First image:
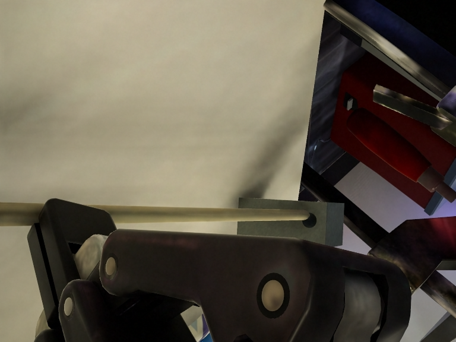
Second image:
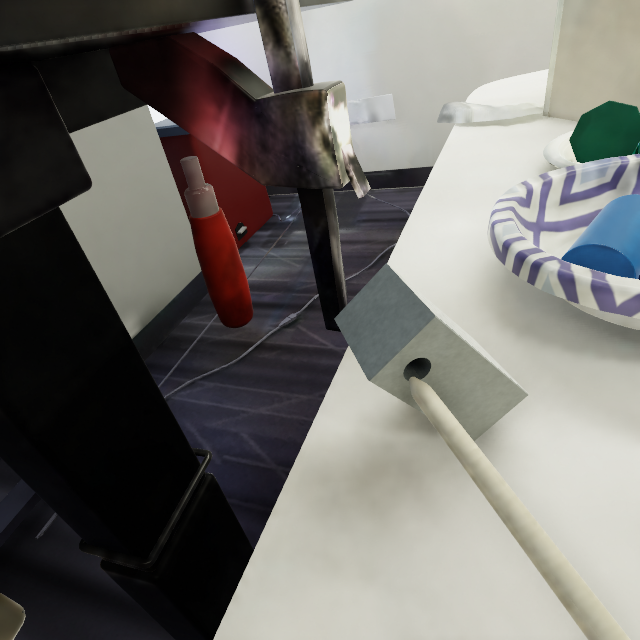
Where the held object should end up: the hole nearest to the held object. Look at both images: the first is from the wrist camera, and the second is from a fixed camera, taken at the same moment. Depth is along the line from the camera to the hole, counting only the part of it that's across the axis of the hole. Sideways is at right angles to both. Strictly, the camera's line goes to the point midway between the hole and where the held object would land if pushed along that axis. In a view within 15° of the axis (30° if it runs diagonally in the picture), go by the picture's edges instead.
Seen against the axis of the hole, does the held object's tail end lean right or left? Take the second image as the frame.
Right
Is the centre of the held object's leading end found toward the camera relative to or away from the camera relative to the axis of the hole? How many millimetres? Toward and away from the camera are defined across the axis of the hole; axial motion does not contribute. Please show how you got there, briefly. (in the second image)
The second image: leading end at (411, 379), hole at (417, 369)
The first image: leading end at (308, 214), hole at (309, 220)
Let g be the gap along the axis, d the offset away from the second image's camera, and s the offset to the right in the second image
s ≈ -2.7 mm
In the second image it looks 1.3 mm out along the axis: 0.75 g + 0.66 d + 0.01 s = 1.3
In the first image it looks 0.4 mm out along the axis: 0.34 g + 0.88 d + 0.33 s = 0.4
Solving: g = 0.7 mm, d = 1.2 mm
=> 1.2 mm away
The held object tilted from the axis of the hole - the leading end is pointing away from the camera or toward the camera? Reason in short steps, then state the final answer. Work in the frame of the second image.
If it were straight, the held object would be seen about 49° from end-on
It's seen about 56° from end-on
Its tail end leans 56 - 49 = 7° away from the camera, so its leading end points toward the camera
=> Toward
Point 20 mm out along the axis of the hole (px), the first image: (296, 220)
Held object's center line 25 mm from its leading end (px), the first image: (285, 214)
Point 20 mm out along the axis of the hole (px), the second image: (454, 421)
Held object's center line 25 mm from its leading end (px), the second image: (466, 451)
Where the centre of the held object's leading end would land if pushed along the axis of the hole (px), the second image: (410, 377)
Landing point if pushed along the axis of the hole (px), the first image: (308, 214)
